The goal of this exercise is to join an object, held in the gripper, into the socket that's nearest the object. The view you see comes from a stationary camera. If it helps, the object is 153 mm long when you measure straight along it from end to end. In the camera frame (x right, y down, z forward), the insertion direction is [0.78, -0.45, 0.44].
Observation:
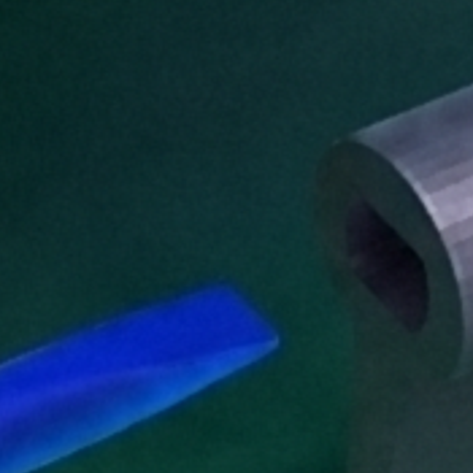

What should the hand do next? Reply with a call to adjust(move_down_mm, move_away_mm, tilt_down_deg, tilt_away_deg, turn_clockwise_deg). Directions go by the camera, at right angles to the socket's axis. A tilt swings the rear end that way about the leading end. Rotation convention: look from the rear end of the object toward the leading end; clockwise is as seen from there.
adjust(0.7, -0.1, 0, 0, 0)
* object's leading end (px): (253, 314)
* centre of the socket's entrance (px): (386, 265)
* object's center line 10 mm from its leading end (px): (150, 359)
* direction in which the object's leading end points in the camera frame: [0.78, -0.44, 0.45]
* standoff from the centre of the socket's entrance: 13.1 mm
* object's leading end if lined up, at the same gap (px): (258, 322)
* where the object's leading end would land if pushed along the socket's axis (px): (382, 257)
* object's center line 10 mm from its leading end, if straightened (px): (150, 359)
